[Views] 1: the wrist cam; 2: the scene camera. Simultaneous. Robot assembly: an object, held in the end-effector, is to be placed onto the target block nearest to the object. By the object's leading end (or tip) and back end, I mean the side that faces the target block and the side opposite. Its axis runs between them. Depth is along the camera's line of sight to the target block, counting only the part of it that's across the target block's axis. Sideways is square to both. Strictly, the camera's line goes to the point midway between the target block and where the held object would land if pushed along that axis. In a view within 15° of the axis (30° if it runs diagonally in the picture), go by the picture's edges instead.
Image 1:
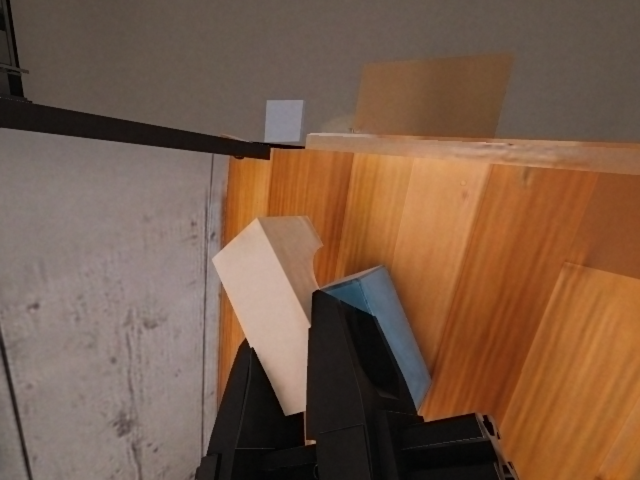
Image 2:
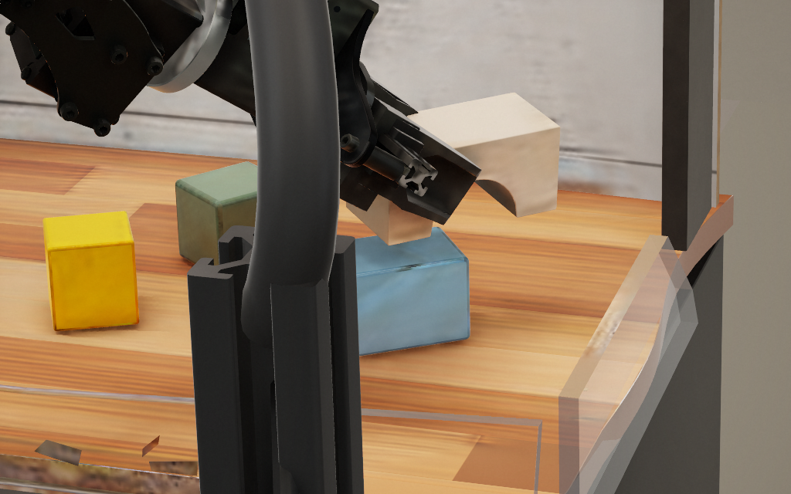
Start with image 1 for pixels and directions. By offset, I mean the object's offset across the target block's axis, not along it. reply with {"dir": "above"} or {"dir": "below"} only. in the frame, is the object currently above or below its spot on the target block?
{"dir": "above"}
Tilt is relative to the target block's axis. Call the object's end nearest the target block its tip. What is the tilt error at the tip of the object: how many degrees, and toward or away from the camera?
5° away from the camera
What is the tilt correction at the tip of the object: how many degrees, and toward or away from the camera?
5° toward the camera
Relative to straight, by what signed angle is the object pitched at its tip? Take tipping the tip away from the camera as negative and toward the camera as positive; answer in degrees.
-5°
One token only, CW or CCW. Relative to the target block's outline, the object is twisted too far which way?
CCW
